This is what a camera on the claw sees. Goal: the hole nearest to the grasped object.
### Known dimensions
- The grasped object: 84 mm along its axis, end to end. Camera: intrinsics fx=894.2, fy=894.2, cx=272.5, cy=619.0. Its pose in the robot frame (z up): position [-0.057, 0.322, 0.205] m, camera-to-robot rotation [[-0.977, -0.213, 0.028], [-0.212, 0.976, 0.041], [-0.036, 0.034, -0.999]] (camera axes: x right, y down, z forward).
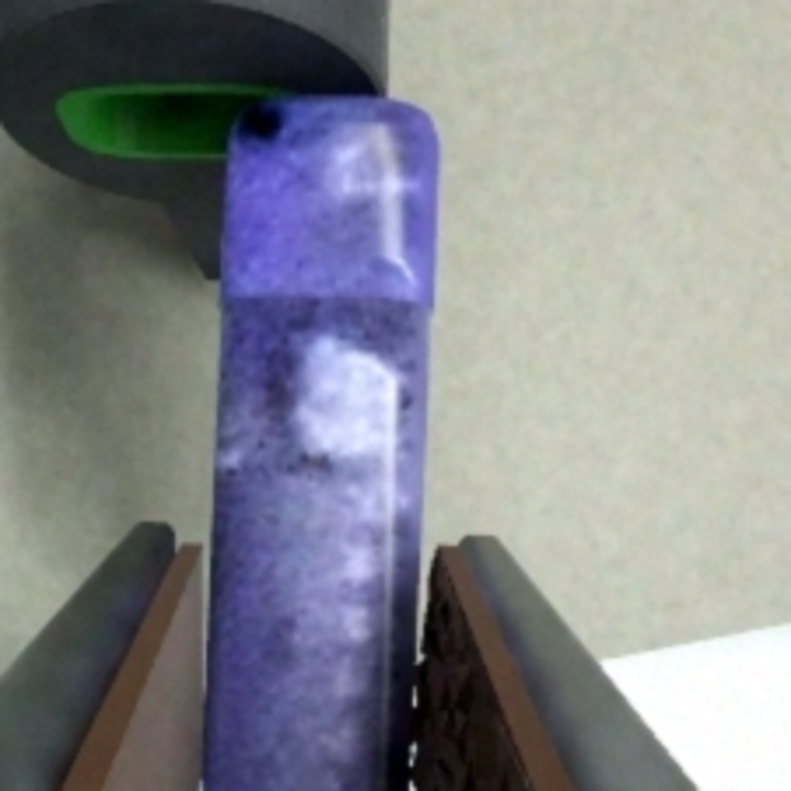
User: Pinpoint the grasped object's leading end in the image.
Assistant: (334, 119)
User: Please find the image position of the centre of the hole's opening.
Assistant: (190, 124)
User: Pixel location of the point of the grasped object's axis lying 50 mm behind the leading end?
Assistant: (312, 624)
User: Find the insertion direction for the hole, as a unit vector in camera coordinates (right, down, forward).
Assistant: [0.02, -1.00, -0.03]
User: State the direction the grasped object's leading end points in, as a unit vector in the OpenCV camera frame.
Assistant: [0.04, -1.00, -0.03]
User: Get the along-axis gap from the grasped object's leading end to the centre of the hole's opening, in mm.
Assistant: 1.0 mm
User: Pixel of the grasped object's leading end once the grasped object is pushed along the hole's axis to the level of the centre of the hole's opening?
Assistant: (334, 109)
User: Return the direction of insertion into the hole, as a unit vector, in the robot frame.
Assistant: [0.19, -0.98, 0.00]
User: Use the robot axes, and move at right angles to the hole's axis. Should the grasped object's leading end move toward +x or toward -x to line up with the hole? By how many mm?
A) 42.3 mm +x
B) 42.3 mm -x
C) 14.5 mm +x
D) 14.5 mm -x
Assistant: C
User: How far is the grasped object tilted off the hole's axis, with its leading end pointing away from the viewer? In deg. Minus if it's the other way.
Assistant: 0.5
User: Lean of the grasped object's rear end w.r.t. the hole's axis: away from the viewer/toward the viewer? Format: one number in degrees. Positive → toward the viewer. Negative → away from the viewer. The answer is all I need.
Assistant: 0.5
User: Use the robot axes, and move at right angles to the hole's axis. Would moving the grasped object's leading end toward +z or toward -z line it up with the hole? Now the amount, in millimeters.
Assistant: -z, 3.1 mm
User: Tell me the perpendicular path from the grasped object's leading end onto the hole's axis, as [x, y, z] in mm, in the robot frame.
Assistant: [14.5, 2.8, -3.1]
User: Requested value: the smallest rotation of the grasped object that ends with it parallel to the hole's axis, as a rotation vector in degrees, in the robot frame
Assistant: [-1, 0, 1]
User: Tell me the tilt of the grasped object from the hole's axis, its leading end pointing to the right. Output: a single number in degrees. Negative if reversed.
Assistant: 1.2
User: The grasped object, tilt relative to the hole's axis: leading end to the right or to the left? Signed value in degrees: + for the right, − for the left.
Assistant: 1.2
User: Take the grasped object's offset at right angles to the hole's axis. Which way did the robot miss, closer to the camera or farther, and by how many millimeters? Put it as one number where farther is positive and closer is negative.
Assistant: -4.0 mm
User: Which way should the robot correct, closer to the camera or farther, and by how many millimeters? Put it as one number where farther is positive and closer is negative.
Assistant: +4.0 mm
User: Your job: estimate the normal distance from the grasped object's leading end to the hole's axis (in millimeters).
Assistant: 15.1 mm
